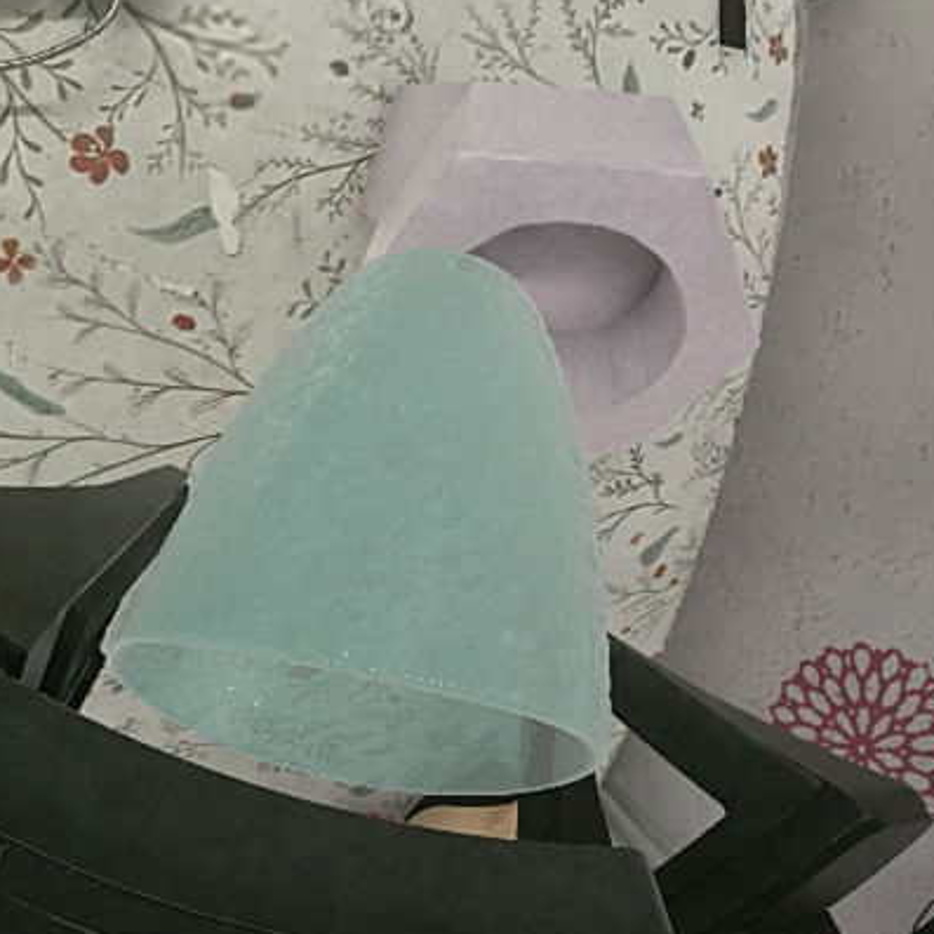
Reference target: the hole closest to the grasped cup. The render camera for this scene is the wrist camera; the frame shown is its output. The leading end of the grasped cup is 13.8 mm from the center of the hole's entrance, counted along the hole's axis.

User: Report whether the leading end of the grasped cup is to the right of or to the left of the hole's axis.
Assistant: left
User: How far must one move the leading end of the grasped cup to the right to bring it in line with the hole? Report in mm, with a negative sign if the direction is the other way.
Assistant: 31.1
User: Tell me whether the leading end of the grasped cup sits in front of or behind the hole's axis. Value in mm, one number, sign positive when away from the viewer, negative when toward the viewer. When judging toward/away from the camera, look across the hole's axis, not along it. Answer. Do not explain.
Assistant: -8.0
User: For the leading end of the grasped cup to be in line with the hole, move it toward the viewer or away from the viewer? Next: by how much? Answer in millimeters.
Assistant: 8.0 mm away
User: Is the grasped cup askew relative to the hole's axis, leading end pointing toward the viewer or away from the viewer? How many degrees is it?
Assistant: 1° away
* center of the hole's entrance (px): (558, 332)
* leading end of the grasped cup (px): (435, 333)
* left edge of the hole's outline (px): (428, 320)
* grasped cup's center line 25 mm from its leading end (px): (421, 407)
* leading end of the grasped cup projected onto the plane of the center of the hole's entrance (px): (443, 298)
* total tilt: 2°
